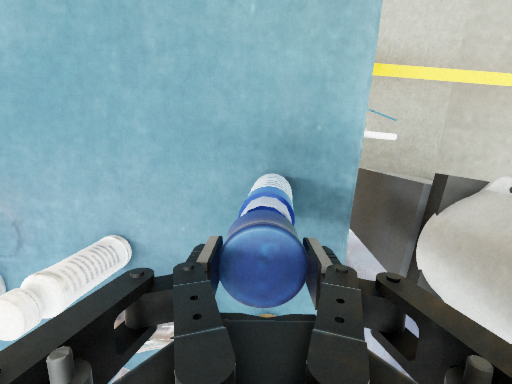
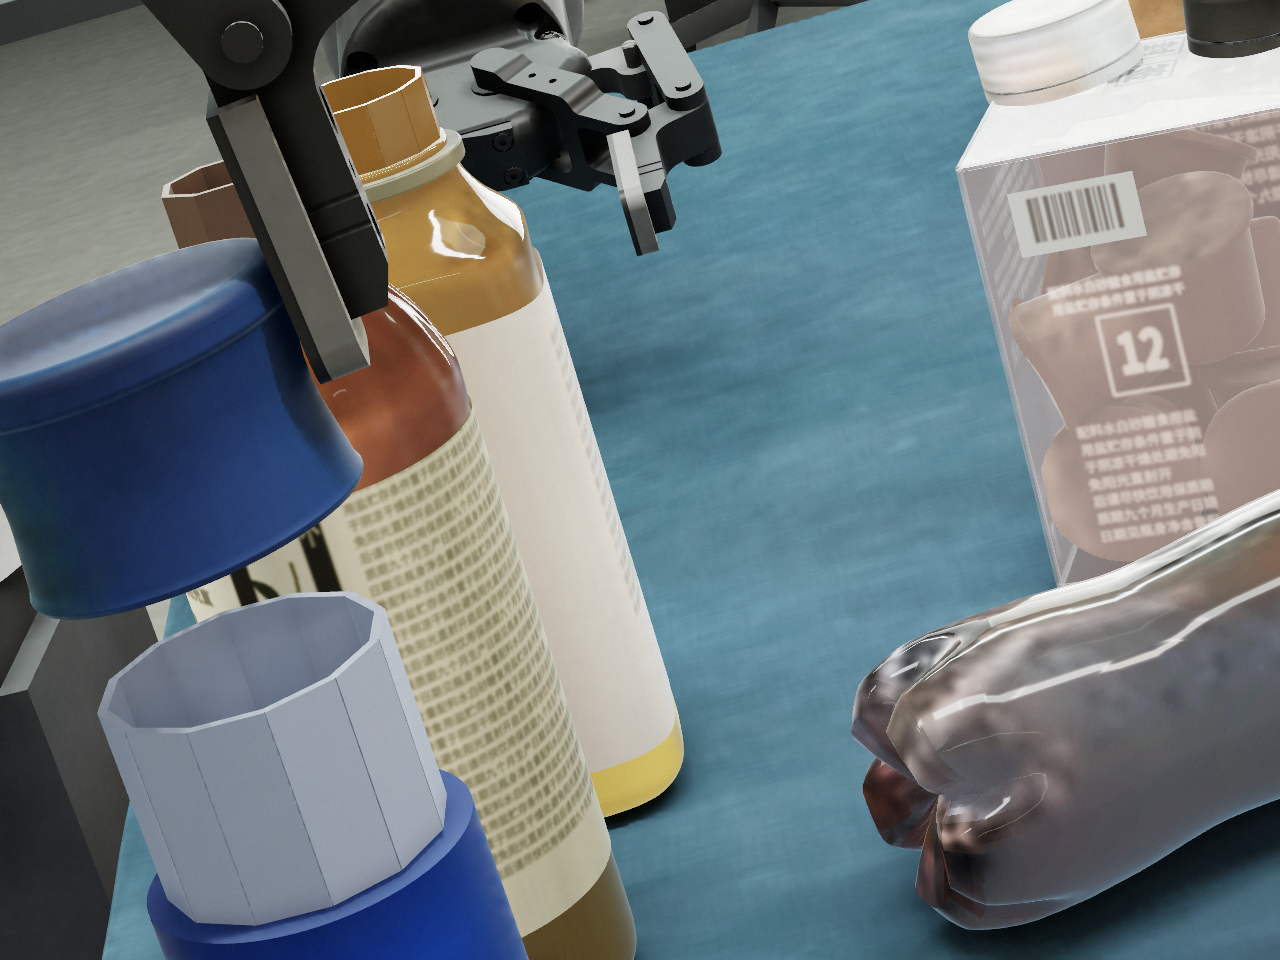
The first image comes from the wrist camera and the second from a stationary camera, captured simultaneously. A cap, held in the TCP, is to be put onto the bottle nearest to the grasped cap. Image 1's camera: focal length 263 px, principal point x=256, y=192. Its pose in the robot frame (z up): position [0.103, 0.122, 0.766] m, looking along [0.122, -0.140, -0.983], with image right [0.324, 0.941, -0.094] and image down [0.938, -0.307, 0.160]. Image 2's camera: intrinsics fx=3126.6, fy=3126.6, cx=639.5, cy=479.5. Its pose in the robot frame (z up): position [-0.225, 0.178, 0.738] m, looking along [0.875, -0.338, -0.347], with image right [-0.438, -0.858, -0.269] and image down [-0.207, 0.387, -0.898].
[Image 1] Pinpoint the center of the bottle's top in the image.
x=263, y=231
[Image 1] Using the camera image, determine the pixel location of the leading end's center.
x=262, y=244
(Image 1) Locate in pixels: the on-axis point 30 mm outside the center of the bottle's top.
x=260, y=246
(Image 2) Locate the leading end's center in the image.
x=199, y=534
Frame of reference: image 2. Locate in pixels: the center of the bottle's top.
x=242, y=660
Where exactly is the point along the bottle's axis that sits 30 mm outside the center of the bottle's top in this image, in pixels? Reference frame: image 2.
x=168, y=454
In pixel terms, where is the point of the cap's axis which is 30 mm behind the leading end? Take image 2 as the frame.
x=107, y=327
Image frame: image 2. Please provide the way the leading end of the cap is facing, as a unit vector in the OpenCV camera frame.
[0.35, 0.89, 0.30]
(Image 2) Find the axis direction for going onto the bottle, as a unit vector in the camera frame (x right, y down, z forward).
[0.27, 0.90, 0.35]
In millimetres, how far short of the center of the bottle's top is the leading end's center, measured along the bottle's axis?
17.3 mm
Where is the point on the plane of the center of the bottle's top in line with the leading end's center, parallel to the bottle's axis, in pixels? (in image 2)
x=240, y=650
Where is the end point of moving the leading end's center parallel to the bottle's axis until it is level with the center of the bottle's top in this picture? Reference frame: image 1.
x=264, y=235
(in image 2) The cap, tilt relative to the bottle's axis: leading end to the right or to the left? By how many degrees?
right, 4.2°
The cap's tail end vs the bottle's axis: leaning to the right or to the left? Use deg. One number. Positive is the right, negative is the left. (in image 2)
-4.2
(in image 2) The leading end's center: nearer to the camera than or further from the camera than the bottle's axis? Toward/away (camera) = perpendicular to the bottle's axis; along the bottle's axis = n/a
further
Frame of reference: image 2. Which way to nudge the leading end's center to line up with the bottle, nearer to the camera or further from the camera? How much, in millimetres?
nearer, 3.4 mm
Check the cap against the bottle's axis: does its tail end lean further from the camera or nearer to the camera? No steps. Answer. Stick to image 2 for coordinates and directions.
further
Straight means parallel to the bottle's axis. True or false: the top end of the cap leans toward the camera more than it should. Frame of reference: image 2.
False
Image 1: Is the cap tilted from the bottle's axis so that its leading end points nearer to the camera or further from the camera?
nearer
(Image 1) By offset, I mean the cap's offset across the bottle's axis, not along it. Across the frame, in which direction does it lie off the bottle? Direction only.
right
